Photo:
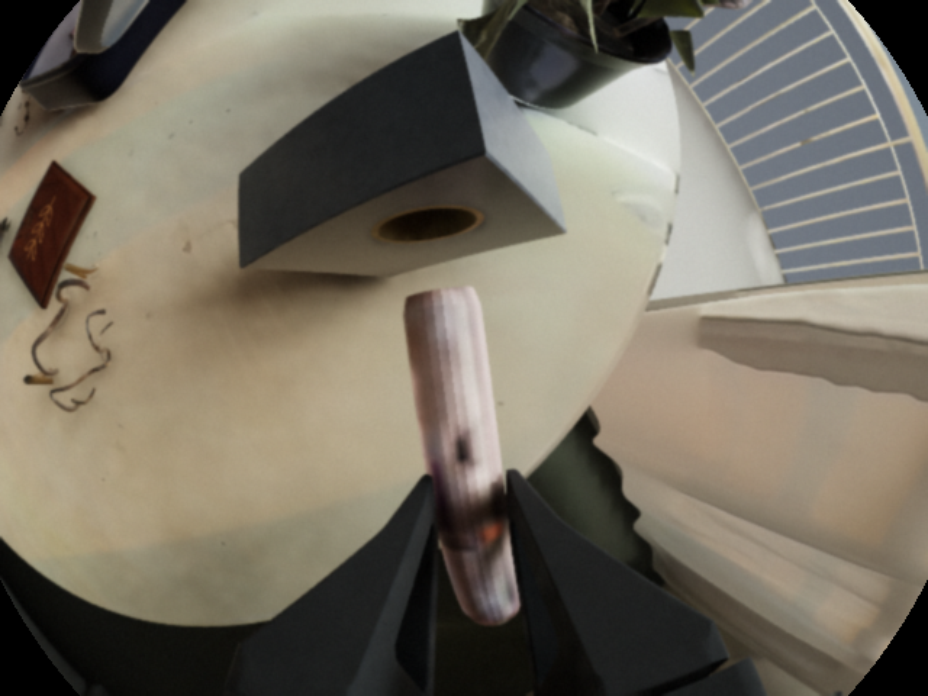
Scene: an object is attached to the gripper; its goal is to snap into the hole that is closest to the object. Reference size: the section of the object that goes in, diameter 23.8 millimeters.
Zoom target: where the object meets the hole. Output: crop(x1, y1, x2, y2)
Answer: crop(130, 50, 670, 590)
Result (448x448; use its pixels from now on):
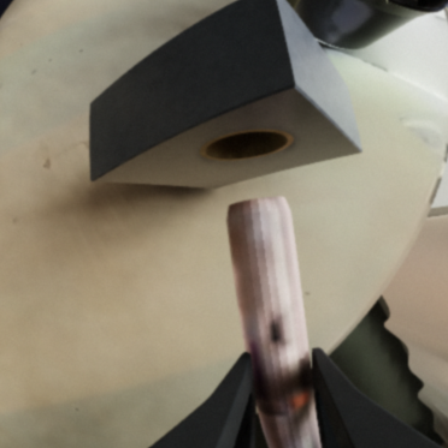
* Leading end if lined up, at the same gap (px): (254, 197)
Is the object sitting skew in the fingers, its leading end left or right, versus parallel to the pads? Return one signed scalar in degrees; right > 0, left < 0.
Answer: -4.8
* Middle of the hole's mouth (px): (246, 146)
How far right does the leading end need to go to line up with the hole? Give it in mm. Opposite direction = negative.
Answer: -0.5
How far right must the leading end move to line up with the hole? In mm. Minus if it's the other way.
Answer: -0.5
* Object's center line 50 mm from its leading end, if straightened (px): (277, 335)
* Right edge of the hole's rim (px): (288, 141)
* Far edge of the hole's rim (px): (248, 157)
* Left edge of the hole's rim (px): (205, 153)
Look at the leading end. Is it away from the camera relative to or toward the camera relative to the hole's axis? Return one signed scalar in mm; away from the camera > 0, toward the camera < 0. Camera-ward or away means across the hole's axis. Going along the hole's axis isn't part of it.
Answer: 13.2
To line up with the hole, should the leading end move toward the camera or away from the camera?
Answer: Toward
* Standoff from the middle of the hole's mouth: 17.0 mm
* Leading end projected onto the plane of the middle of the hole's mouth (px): (249, 157)
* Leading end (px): (256, 202)
